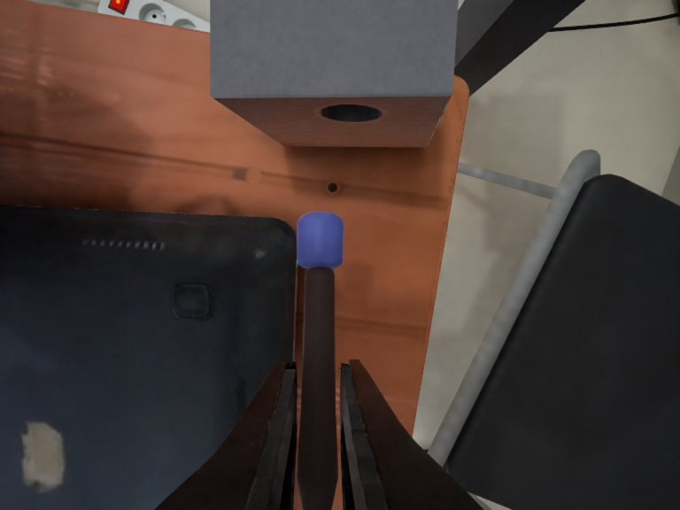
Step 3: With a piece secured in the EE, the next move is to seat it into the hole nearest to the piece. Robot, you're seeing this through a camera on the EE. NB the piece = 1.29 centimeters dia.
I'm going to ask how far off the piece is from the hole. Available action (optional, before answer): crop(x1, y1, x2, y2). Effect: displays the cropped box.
crop(120, 0, 510, 390)
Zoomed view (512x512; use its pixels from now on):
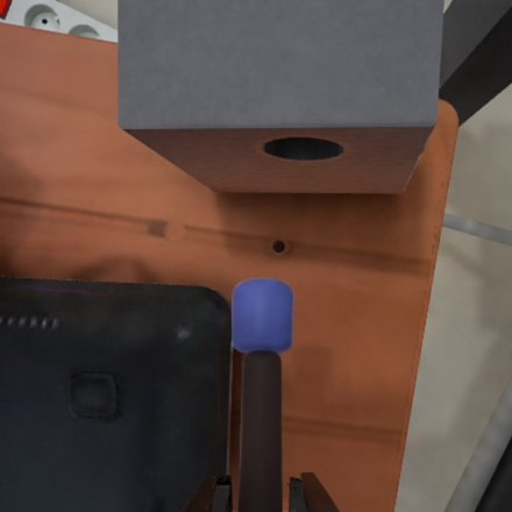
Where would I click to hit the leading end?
(263, 283)
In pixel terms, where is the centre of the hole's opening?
(303, 149)
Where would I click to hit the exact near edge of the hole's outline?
(305, 137)
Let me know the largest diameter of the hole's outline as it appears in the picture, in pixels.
81 px
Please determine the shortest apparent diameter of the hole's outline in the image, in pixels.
23 px
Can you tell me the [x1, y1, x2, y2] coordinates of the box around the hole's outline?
[262, 137, 343, 160]
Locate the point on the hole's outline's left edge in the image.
(261, 148)
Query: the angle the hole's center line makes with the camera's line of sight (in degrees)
75°
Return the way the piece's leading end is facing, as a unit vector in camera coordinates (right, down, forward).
[0.00, -0.98, 0.18]
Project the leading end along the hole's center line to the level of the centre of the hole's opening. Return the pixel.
(267, 142)
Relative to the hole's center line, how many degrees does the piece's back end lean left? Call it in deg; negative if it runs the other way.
-2
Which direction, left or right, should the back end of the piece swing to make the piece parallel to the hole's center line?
left
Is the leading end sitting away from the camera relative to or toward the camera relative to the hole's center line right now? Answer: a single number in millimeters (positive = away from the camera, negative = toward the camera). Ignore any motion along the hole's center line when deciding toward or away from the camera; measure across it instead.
-4.5
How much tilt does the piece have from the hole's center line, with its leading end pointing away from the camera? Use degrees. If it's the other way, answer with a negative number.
16
